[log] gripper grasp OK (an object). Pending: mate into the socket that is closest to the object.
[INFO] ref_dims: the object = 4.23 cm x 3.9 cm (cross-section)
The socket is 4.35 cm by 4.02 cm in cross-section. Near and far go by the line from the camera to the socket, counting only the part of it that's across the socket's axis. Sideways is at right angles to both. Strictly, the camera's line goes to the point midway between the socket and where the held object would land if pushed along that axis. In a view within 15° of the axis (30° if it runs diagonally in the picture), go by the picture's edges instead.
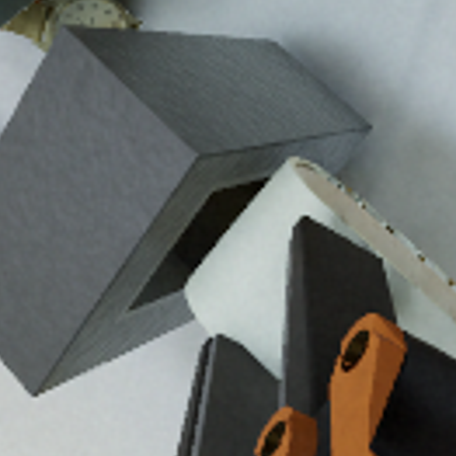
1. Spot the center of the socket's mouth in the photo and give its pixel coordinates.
(206, 241)
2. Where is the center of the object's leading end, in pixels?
(242, 218)
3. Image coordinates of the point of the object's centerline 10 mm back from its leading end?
(270, 244)
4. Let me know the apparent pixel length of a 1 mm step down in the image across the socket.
3.7
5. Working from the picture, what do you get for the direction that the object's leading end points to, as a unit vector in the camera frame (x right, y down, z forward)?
[-0.71, -0.64, 0.28]
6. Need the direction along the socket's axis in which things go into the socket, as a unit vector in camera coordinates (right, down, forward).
[-0.70, -0.65, 0.28]
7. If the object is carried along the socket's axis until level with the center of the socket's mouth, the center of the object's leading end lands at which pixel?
(228, 204)
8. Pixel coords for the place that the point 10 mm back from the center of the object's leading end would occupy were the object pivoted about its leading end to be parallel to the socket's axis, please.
(270, 244)
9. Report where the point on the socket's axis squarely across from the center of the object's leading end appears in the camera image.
(220, 254)
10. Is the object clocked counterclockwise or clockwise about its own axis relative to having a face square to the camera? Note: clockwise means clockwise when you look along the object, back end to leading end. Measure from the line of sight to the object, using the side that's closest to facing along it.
Counterclockwise
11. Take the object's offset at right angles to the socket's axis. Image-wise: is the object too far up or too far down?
Too far up
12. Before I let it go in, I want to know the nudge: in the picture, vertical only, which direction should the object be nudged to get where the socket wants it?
Down
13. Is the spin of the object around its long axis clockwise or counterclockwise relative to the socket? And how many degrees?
Clockwise, 9 degrees
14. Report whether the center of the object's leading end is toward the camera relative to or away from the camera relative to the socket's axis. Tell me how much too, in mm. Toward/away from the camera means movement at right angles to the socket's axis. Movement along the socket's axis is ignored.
Hard to tell from this view: somewhere between 20 mm toward and 5 mm toward. A closer look or another angle would help.
